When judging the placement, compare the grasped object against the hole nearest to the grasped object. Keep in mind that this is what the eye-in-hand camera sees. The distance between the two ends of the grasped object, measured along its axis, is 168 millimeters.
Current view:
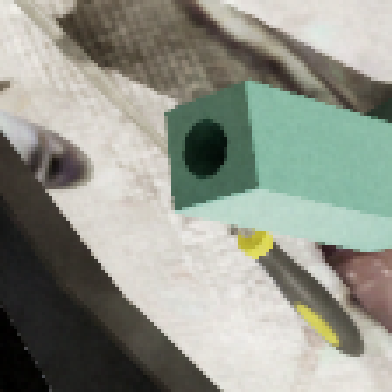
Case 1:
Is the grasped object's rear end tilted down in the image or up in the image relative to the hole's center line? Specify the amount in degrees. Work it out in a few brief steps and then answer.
Leading end at [85, 172]
10 mm back along its center line: [36, 157]
If it were straight, that would be at [31, 160]
The difference has a component of 4.5 px up in the image
At about 7.21 px/mm, that's 4.5 / 7.21 = 0.6 mm
Its rear end leans asin(0.6 / 10) = 3° that way, so its leading end points down in the image
=> 3 degrees up
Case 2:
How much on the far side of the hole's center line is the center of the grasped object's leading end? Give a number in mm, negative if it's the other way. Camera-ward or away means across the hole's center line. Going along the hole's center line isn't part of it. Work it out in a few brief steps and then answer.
Leading end at [85, 172], hole at [205, 148]
Gap along the axis ≈ 34.9 mm
Pushed straight in, it lands at [249, 207]
Its miss has a component of 54.2 px closer to the camera
Scale that way ≈ 4.46 px/mm
Offset = 54.2 / 4.46 = 12.2 mm
=> -12.2
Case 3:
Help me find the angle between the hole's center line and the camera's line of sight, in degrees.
45
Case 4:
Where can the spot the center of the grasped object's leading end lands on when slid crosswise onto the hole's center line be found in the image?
[48, 109]
